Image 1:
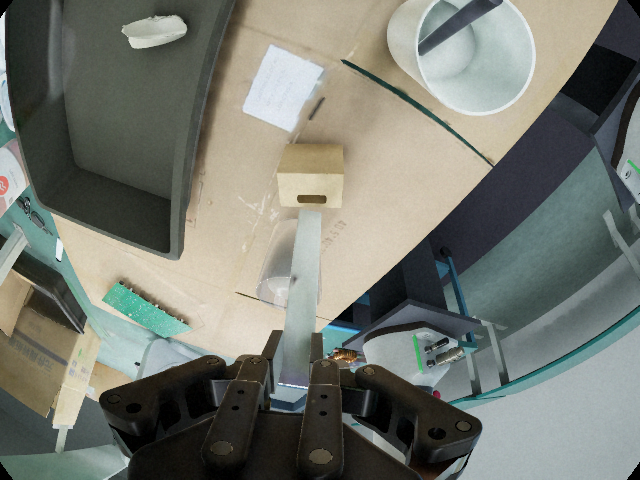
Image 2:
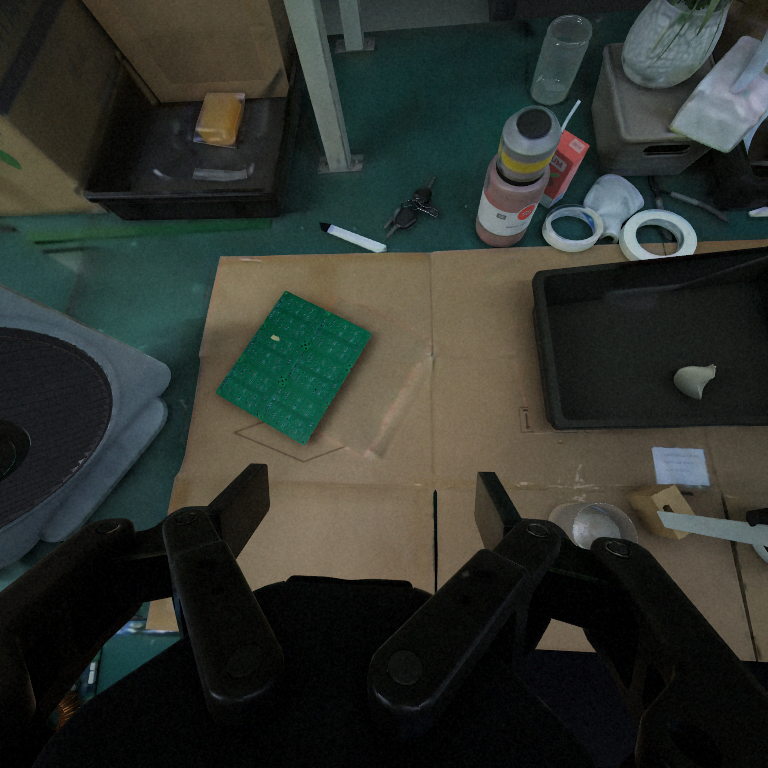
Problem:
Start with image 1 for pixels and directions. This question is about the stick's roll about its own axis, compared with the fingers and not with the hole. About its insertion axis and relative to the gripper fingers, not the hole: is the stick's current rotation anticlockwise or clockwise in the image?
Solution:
clockwise

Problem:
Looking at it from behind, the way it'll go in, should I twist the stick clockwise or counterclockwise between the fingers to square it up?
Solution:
counterclockwise

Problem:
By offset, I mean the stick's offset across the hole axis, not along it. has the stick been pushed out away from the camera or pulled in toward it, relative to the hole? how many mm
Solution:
pushed out away from the camera, 13.7 mm

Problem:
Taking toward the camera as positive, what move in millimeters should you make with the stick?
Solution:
13.7 mm

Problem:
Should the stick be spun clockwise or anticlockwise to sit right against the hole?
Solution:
anticlockwise

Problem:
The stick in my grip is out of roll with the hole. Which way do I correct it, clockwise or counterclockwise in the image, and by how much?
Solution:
Counterclockwise, by 7°.

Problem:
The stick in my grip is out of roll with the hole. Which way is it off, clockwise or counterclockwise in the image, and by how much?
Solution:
Clockwise, by 7°.
